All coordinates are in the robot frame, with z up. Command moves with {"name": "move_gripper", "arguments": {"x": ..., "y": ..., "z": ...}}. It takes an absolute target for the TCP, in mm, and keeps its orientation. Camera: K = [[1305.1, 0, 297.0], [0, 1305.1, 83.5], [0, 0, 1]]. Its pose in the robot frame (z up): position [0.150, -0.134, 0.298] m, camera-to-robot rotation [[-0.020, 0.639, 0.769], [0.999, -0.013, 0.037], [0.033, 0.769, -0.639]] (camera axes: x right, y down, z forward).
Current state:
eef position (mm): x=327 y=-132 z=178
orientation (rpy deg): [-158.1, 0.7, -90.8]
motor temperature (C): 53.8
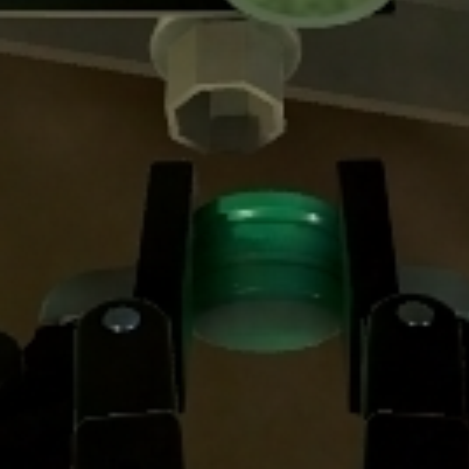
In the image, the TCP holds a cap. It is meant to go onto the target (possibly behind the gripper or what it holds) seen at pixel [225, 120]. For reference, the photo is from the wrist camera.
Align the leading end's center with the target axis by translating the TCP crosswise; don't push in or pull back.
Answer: {"name": "move_gripper", "arguments": {"x": 323, "y": -138, "z": 178}}
